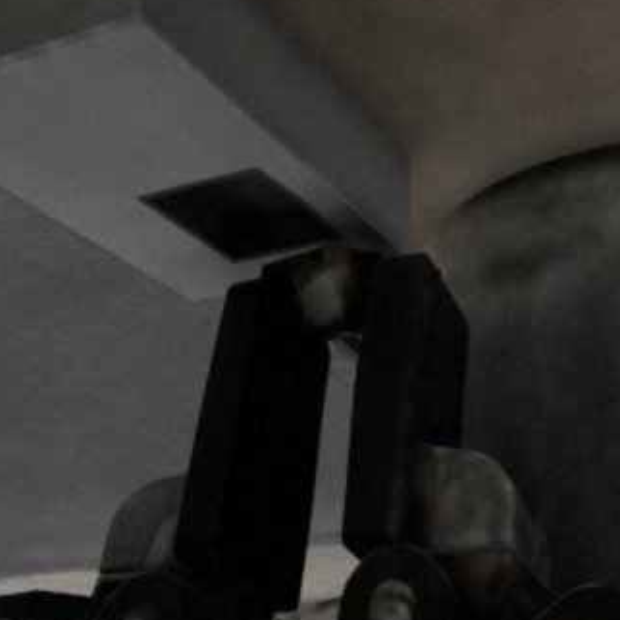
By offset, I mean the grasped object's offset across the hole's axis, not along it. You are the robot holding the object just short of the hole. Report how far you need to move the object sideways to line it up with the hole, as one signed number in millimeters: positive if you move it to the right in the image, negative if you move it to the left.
-16.0 mm

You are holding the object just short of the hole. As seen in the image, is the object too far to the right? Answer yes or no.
Yes

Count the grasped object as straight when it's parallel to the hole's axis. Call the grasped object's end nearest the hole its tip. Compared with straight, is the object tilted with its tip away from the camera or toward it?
It's tilted with its tip toward the camera.

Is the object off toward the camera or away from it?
away

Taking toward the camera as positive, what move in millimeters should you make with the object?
1.8 mm

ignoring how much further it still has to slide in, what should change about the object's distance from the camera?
make it closer
